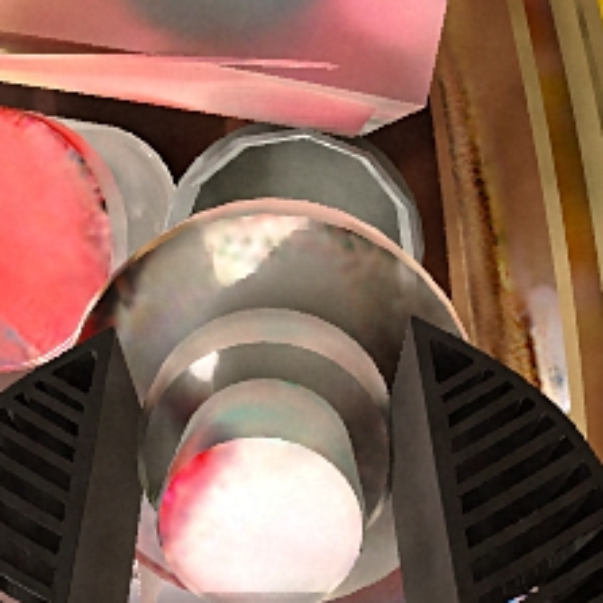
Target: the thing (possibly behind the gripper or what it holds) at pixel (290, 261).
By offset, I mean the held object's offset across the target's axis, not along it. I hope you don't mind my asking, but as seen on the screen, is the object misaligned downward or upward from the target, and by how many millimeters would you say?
Downward, 16.0 mm

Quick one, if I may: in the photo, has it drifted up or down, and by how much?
Down, 16.0 mm

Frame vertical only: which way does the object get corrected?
Toward the top

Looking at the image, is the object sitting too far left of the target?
Yes
